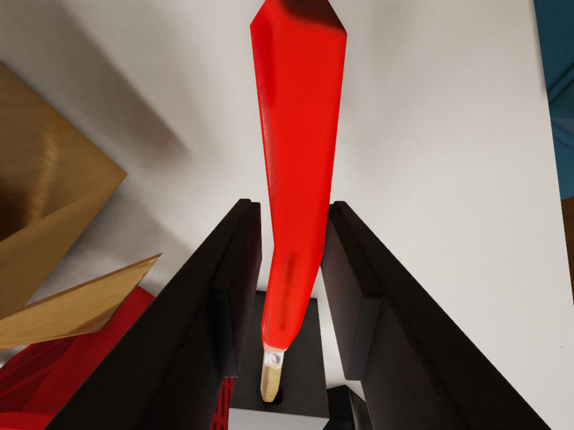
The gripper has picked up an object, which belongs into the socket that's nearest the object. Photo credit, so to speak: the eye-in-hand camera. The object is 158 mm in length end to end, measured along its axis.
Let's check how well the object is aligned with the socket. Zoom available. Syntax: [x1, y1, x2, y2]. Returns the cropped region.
[210, 330, 310, 430]
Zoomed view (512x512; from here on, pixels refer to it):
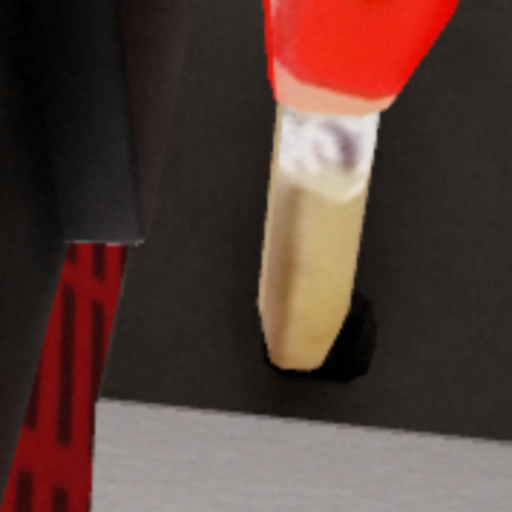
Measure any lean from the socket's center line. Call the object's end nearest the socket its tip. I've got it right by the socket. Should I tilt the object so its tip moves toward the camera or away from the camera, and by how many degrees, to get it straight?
Tip away from the camera, 6°
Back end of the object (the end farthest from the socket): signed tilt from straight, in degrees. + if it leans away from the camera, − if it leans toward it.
6°
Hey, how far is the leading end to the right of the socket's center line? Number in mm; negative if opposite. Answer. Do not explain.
-1.6
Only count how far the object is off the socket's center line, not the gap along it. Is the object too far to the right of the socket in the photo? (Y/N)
N
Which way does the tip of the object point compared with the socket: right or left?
Right
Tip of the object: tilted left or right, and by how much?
Right by 5°
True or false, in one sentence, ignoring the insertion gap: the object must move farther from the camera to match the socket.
True, it must move farther from the camera.
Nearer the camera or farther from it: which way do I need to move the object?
Farther from it.
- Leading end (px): (297, 347)
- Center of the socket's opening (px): (318, 330)
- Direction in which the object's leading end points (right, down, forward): [-0.09, 0.91, 0.40]
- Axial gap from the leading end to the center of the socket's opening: 1.1 mm
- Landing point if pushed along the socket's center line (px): (296, 351)
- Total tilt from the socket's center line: 8°
